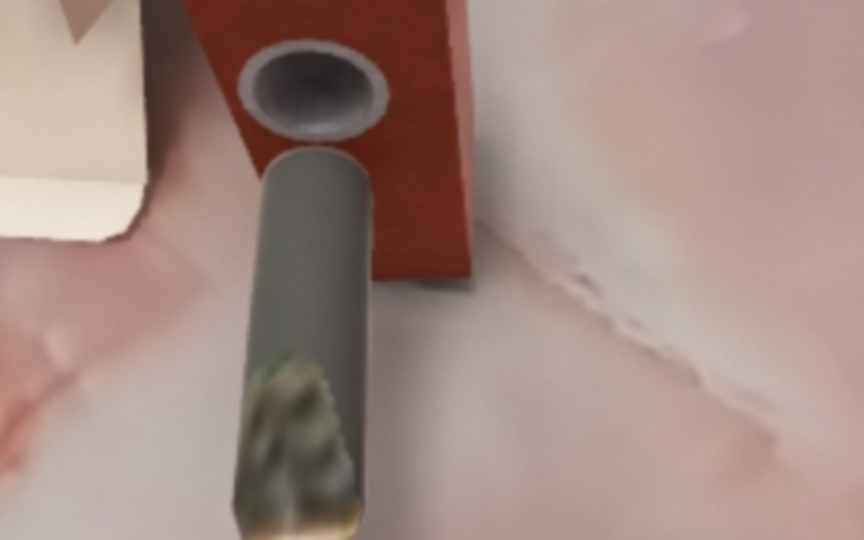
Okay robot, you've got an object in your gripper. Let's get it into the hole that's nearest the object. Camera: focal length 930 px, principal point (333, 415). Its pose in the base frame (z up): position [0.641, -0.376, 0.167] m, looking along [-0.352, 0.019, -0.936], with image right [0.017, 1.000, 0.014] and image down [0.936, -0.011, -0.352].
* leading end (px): (316, 183)
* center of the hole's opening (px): (313, 94)
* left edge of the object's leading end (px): (261, 179)
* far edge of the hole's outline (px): (310, 133)
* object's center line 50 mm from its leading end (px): (298, 500)
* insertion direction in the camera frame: [0.06, -0.93, 0.35]
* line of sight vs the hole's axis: 50.5 deg
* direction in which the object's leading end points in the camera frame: [0.04, -0.89, 0.46]
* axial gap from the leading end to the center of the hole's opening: 11.1 mm
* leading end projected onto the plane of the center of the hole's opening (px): (322, 121)
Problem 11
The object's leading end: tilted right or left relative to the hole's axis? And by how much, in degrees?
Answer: left, 1.0 deg
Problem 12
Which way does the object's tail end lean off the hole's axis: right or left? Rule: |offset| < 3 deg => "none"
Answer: none
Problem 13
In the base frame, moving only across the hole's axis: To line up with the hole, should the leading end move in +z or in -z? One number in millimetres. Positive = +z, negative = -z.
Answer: 5.9
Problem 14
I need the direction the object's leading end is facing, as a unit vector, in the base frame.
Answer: [-0.99, 0.06, -0.12]
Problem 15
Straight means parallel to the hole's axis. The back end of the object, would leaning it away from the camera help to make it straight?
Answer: Yes
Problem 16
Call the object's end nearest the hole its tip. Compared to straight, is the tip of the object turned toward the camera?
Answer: No
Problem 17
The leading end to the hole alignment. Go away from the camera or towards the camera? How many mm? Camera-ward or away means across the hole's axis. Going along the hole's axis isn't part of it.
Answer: towards, 5.8 mm
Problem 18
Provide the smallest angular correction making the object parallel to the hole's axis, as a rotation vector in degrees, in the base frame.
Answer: [1, 7, -1]
